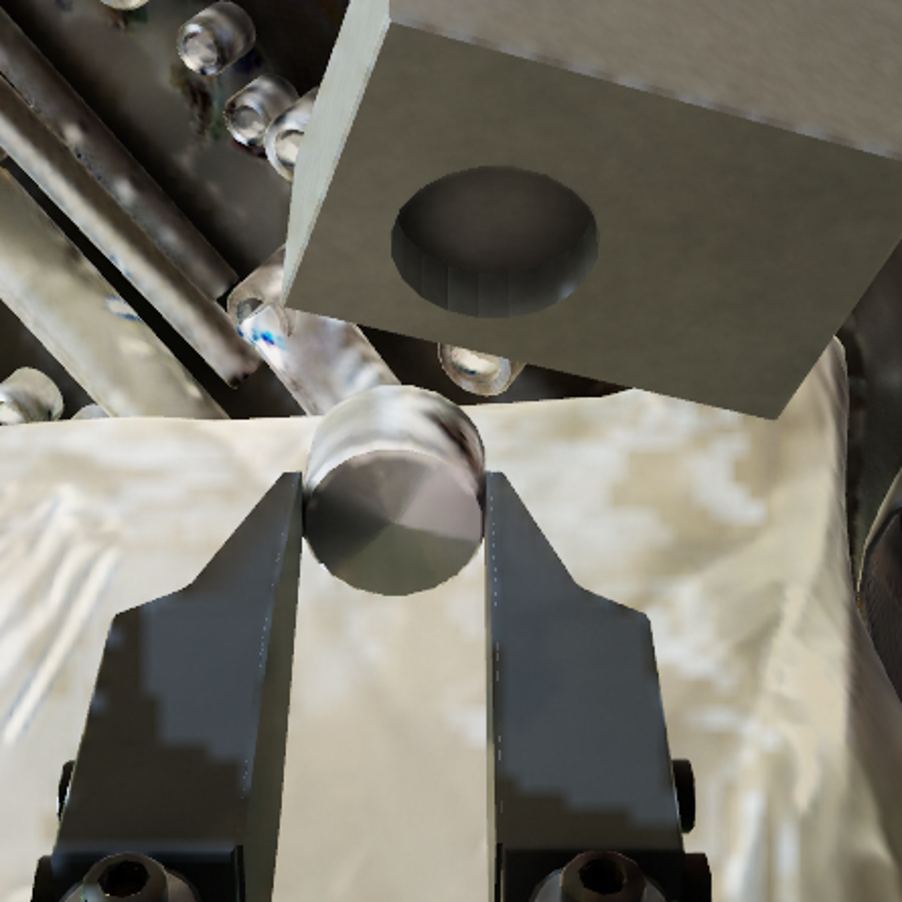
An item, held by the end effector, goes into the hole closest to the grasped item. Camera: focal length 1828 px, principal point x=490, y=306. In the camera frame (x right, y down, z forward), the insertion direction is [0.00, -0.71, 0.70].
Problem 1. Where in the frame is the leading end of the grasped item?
x=397, y=458
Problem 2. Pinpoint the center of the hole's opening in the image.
x=495, y=245
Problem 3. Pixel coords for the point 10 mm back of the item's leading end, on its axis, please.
x=394, y=512
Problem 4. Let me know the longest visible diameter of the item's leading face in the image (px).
176
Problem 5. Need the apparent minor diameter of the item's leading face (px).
149
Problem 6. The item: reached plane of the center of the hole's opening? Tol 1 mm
no
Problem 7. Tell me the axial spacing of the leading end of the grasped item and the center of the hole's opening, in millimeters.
24.1
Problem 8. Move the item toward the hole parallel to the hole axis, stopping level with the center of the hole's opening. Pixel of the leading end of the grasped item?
x=403, y=292
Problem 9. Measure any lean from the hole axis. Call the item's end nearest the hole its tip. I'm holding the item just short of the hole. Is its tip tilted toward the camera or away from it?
Away from the camera.
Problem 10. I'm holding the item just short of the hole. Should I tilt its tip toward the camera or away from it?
Toward the camera.
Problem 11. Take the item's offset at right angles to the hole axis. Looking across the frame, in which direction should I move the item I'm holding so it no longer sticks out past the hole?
To the right.
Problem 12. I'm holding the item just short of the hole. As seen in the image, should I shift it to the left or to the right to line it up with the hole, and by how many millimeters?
To the right, 10.0 mm
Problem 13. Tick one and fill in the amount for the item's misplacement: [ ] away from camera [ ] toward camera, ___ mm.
Away from camera, 7.5 mm
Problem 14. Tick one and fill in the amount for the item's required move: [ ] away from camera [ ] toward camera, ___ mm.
Toward camera, 7.5 mm
